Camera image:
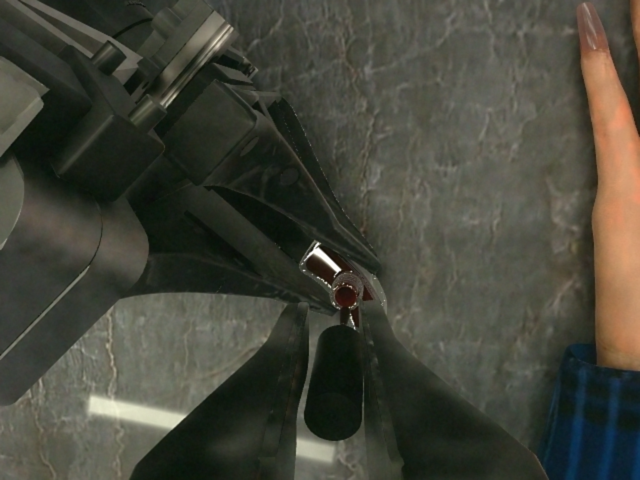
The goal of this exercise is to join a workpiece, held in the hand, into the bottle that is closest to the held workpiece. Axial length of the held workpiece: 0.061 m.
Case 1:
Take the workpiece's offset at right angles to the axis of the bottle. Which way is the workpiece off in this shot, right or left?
It's off to the right.
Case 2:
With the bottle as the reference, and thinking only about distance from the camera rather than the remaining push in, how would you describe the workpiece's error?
Further from the camera than the target
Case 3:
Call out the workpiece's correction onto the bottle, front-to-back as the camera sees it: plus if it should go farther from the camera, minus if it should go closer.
-4.5 mm
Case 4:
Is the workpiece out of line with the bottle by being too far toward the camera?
No
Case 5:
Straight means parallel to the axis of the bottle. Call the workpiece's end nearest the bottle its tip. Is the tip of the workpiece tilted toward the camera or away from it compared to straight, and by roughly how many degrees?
Toward the camera, 11°
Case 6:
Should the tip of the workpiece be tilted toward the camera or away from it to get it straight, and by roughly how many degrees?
Away from the camera, 11°
